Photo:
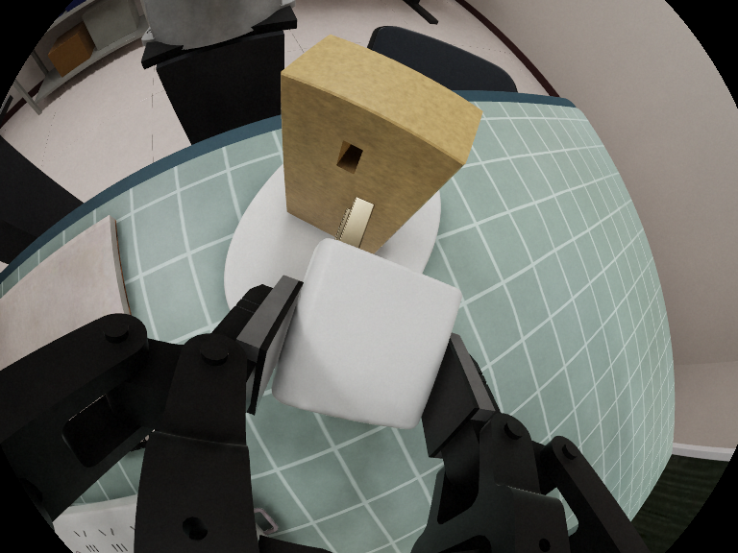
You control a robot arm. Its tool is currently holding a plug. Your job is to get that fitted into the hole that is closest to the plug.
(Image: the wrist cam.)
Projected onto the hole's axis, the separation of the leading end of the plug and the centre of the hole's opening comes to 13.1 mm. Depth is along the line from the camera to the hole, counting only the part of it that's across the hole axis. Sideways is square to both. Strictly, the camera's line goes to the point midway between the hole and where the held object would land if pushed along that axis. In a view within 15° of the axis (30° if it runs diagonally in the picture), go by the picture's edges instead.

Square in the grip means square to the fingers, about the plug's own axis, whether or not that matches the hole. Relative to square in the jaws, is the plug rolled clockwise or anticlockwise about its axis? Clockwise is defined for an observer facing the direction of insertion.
Clockwise

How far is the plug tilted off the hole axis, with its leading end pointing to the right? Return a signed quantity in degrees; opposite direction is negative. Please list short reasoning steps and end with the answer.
Leading end at (359, 206)
50 mm back along its center line: (306, 360)
If it were straight, that would be at (282, 354)
The difference has a component of 26.0 px to the right
At about 3.46 px/mm, that's 26.0 / 3.46 = 7.5 mm
Its tail end leans asin(7.5 / 50) = 9° that way, so its leading end points to the left
So: -9

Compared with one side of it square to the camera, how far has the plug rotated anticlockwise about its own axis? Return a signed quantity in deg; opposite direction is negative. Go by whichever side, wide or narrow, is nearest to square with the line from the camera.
-8

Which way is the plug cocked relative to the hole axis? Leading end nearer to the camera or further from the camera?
Nearer
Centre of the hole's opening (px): (348, 158)
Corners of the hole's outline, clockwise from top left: (343, 140), (363, 150), (353, 174), (336, 165)
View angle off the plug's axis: 70°
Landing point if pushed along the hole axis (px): (376, 176)
